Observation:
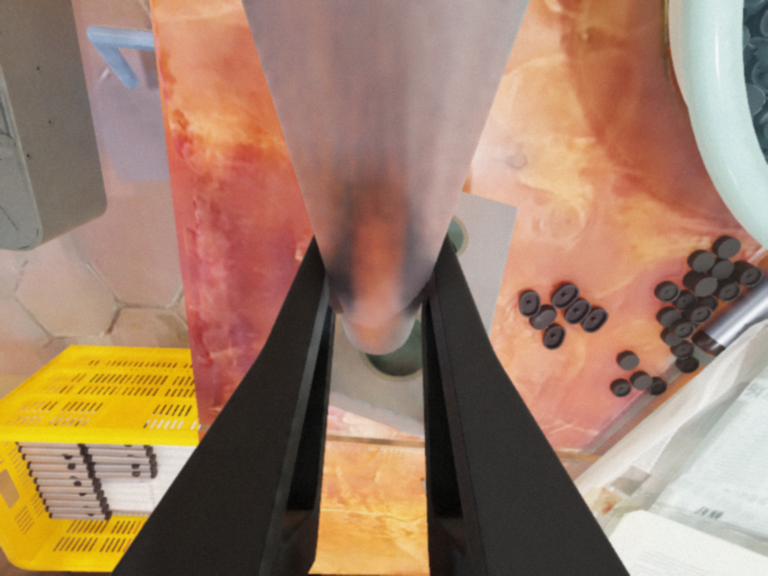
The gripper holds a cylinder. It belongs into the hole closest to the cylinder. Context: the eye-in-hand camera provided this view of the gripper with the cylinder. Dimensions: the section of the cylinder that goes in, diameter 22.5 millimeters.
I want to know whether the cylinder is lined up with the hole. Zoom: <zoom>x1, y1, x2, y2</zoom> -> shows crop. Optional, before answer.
<zoom>240, 50, 620, 430</zoom>
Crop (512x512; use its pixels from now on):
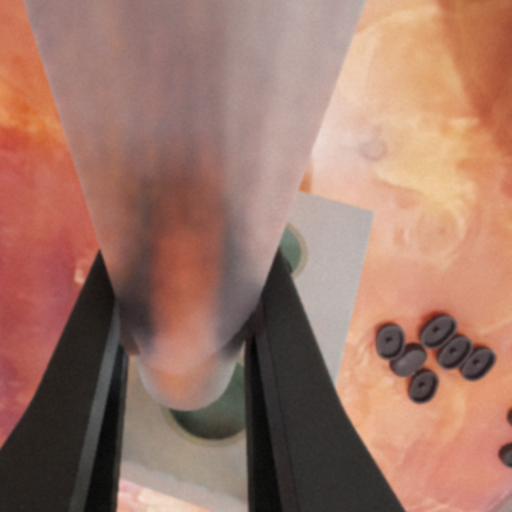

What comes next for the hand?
Swing the cylinder's back end 10.8° farther from the camera, pivoting on its leading end. Move the cylinder 7.9 mm right and 3.2 mm farther from the camera. Then push it straight in.

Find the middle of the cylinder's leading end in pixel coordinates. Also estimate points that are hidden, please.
[185, 364]

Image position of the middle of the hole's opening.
[212, 395]

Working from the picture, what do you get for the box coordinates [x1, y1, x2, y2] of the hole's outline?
[166, 354, 257, 439]

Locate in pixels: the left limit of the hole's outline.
[167, 388]

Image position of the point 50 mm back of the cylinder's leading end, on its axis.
[187, 284]

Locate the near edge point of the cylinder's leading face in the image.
[178, 410]

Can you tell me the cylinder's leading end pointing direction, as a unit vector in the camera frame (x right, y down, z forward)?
[-0.02, 0.32, 0.95]

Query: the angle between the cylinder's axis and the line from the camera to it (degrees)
14.4°

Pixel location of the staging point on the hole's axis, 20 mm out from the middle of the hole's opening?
[218, 365]

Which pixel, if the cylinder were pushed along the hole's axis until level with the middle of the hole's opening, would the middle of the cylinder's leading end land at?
[182, 401]

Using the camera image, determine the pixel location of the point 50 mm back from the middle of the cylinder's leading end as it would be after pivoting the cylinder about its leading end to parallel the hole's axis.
[196, 234]
